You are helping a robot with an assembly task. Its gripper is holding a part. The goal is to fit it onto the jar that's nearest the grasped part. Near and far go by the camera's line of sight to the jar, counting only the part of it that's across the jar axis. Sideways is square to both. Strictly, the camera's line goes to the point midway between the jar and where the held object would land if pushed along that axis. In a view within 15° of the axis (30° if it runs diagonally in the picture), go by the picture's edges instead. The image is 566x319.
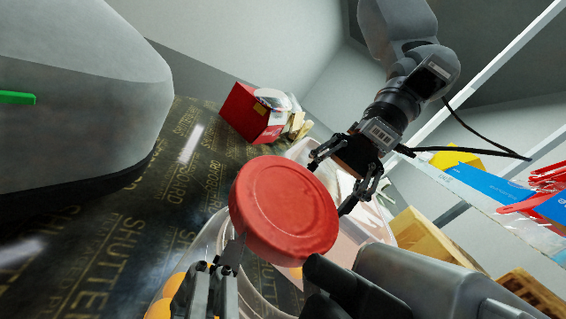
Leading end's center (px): (282, 207)
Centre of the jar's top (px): (286, 246)
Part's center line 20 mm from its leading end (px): (291, 197)
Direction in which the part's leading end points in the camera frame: [-0.46, 0.67, 0.58]
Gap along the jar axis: 25.5 mm
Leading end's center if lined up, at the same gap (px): (300, 233)
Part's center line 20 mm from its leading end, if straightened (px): (293, 195)
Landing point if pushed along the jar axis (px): (270, 220)
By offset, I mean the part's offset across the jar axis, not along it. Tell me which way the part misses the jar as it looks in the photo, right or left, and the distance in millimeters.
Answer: Left, 33.1 millimeters
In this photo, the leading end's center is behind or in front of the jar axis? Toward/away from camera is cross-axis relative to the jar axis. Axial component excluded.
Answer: Behind
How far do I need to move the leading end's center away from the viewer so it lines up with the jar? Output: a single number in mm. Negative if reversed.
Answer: -11.0
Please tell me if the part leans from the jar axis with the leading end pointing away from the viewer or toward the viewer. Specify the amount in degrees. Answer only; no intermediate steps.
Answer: Away, 16°
